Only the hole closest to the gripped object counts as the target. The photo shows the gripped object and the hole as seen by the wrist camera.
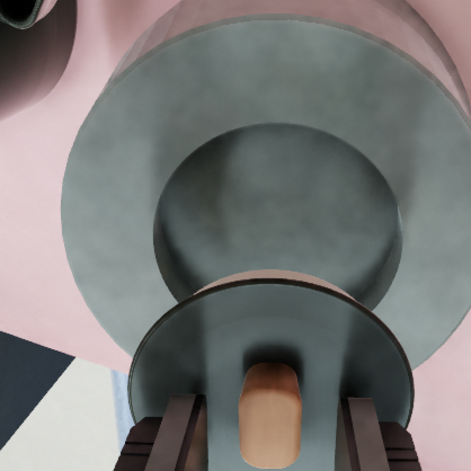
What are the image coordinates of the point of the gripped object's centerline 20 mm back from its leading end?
[270, 424]
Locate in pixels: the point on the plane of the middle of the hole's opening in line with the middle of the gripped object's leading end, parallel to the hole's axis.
[275, 290]
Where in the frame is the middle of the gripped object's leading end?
[272, 366]
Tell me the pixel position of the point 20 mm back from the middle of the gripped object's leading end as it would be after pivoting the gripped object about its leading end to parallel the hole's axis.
[269, 424]
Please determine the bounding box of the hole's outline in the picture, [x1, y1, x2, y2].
[153, 122, 402, 348]
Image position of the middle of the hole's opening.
[277, 246]
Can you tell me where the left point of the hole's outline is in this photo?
[152, 240]
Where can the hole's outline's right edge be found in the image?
[401, 253]
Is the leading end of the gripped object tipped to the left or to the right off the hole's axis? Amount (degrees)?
left, 1°
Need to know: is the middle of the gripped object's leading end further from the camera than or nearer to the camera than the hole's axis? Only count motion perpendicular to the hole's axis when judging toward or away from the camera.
further
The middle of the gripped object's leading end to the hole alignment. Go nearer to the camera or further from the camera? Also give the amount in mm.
nearer, 12.5 mm
